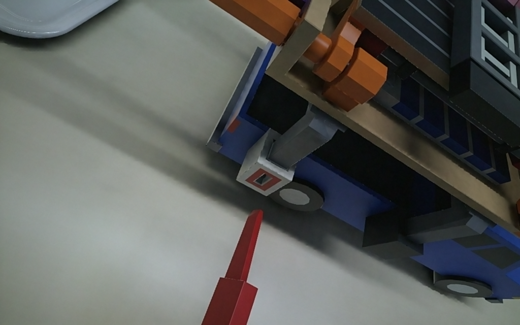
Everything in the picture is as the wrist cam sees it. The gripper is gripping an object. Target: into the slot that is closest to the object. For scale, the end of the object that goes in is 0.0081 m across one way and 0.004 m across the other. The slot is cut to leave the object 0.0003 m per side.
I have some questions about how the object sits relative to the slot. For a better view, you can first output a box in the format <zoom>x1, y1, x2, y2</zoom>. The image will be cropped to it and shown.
<zoom>220, 120, 360, 260</zoom>
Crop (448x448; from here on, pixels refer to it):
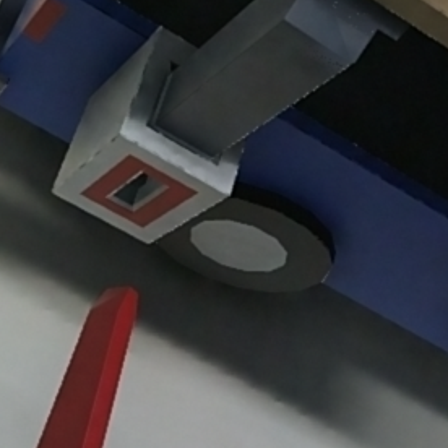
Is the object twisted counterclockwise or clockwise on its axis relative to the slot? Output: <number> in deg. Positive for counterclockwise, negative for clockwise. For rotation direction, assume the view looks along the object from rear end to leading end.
-18
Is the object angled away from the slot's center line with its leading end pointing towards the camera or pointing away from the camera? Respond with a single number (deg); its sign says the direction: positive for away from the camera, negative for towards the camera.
-1
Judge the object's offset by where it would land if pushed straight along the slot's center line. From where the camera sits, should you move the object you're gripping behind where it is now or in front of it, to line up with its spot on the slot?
Behind
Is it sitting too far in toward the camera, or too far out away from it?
Too far in toward the camera
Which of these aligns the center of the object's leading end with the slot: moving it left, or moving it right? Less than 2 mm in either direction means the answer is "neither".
Left
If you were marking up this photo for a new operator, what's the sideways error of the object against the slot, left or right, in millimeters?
Right, 3.3 mm
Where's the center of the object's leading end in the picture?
(121, 290)
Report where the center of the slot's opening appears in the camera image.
(137, 193)
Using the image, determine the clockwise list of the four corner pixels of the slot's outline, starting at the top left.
(108, 198), (142, 173), (166, 187), (131, 211)
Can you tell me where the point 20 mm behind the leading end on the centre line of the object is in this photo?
(79, 405)
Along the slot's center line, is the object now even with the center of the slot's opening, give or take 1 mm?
No
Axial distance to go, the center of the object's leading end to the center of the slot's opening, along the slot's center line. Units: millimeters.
19.6 mm
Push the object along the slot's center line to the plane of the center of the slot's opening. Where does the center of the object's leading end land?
(157, 192)
